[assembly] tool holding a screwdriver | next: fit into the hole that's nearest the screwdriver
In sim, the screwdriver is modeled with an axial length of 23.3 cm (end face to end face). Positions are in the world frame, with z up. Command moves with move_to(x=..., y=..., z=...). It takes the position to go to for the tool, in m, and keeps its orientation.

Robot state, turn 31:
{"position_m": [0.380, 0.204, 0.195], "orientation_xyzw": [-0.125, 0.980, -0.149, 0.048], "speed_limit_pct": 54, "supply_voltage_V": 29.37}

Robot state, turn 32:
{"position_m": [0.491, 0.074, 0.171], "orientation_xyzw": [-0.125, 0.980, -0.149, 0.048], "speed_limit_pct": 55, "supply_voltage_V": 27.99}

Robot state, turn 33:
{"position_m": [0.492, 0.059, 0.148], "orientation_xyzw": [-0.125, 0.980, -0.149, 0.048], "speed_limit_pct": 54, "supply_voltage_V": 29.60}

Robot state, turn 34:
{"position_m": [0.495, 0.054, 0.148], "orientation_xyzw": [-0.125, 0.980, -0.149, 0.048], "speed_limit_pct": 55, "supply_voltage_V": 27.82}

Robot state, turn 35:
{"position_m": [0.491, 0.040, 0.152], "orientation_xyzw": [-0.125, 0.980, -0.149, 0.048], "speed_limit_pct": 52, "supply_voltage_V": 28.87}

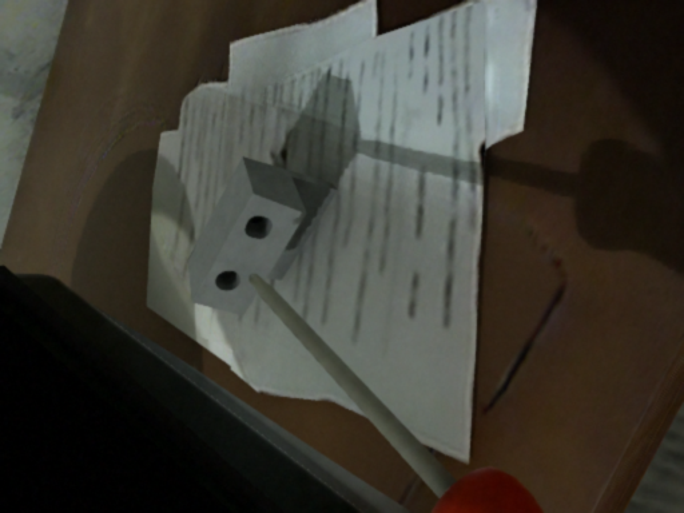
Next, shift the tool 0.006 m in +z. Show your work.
Now at [0.491, 0.040, 0.152]
Move by [0.000, 0.000, 0.006]
x: 0.491 + 0.000 = 0.491
y: 0.040 + 0.000 = 0.040
z: 0.152 + 0.006 = 0.158
Final answer: move_to(x=0.491, y=0.040, z=0.158)
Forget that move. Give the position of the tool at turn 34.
[0.495, 0.054, 0.148]
